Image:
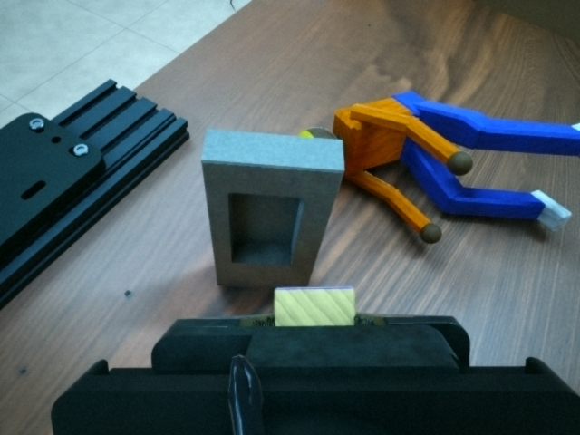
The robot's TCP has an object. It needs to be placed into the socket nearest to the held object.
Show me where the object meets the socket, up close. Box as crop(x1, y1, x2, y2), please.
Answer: crop(160, 120, 470, 430)
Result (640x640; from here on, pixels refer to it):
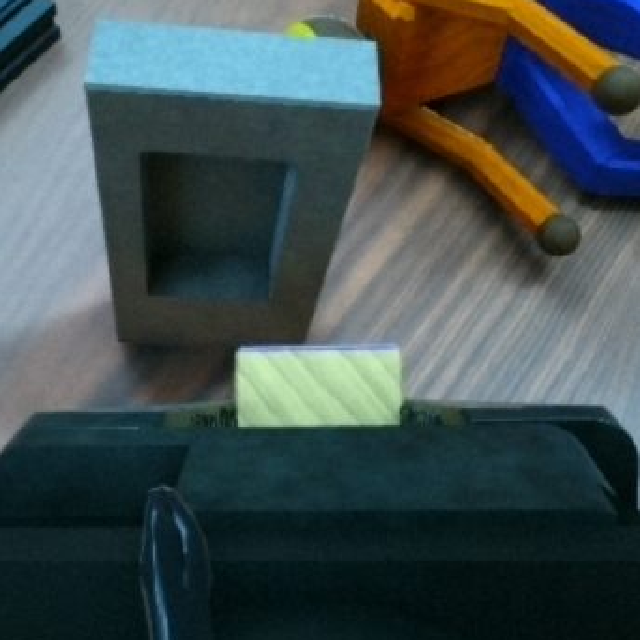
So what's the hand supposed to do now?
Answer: Swing the object's tail end 8 degrees toward the camera, pivoting on its leading end. Roll it 10 degrees clockwise, as seen from its tail end. Move the object 25.6 mm left and 7.8 mm toward the camera. Then push it straight in.
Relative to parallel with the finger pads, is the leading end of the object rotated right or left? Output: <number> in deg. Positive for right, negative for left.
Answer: 0
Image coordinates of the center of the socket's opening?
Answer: (213, 236)
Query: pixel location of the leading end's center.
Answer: (321, 383)
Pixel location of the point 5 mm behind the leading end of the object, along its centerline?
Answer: (321, 405)
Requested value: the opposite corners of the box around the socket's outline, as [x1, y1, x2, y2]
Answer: [139, 150, 298, 302]
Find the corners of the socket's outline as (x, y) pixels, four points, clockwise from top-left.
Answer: (139, 150), (298, 161), (269, 302), (146, 294)
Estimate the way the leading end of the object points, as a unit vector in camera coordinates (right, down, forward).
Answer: [0.00, -0.91, 0.42]
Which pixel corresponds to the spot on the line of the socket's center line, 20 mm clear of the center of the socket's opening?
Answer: (208, 313)
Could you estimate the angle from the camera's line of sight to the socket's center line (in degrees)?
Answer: 59
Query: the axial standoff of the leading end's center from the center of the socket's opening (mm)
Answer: 32.6
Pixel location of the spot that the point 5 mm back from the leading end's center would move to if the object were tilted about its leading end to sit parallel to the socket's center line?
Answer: (321, 404)
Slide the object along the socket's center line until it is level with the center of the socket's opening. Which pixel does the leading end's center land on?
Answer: (319, 255)
